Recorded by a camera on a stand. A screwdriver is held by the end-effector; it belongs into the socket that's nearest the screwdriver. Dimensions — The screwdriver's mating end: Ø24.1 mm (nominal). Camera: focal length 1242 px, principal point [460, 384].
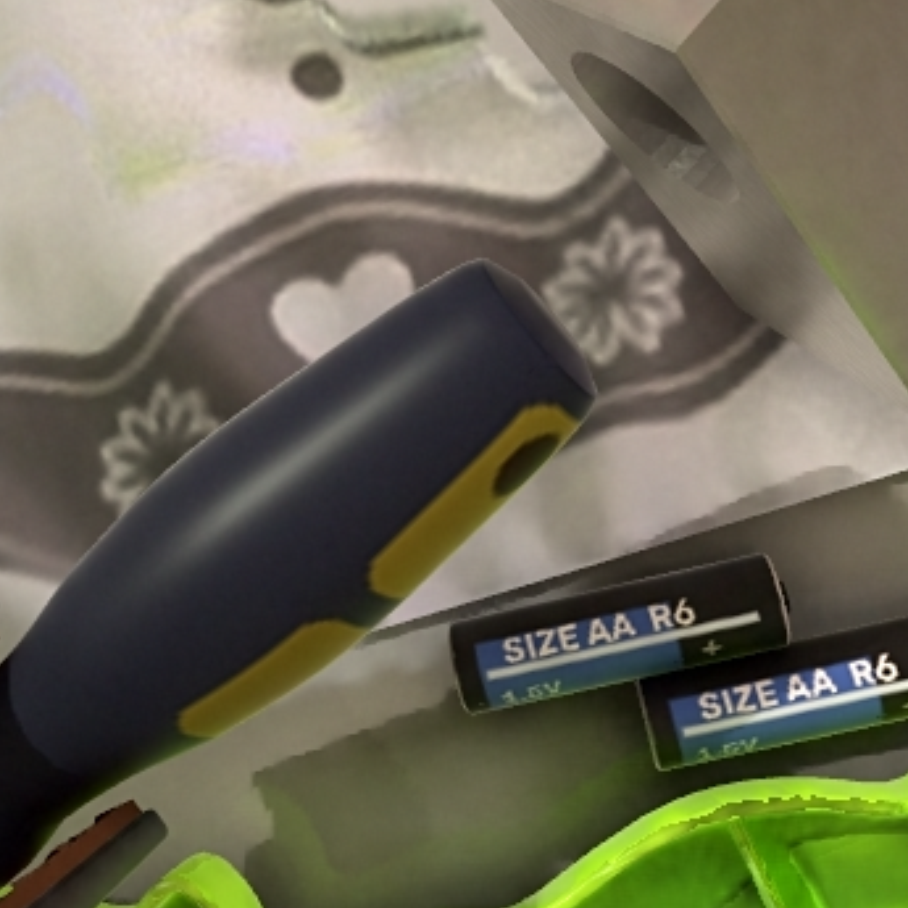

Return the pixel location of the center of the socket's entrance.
[653, 128]
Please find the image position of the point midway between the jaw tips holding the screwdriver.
[14, 762]
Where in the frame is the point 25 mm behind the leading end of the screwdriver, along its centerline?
[382, 457]
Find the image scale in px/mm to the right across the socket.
8.8
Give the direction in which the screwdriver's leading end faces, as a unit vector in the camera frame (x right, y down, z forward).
[0.76, -0.62, -0.19]
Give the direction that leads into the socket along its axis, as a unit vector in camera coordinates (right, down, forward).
[0.66, -0.75, -0.03]
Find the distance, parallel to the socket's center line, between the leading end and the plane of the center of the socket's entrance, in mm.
23.9 mm
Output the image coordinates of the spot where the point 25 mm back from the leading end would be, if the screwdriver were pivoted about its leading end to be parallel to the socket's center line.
[402, 488]
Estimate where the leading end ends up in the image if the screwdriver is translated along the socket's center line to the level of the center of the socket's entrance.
[695, 154]
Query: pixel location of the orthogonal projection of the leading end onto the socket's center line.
[513, 288]
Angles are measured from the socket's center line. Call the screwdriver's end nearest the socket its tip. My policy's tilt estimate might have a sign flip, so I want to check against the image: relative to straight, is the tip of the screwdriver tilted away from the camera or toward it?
The tip is tilted toward the camera.
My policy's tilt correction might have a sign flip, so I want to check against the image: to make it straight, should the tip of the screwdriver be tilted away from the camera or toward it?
The tip should be tilted away from the camera.
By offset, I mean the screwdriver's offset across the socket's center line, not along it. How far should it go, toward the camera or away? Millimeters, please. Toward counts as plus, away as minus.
-4.1 mm
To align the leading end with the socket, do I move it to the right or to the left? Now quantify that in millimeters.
5.5 mm left
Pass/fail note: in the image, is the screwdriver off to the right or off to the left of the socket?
Off to the right
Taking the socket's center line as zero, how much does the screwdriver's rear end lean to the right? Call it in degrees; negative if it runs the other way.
-9
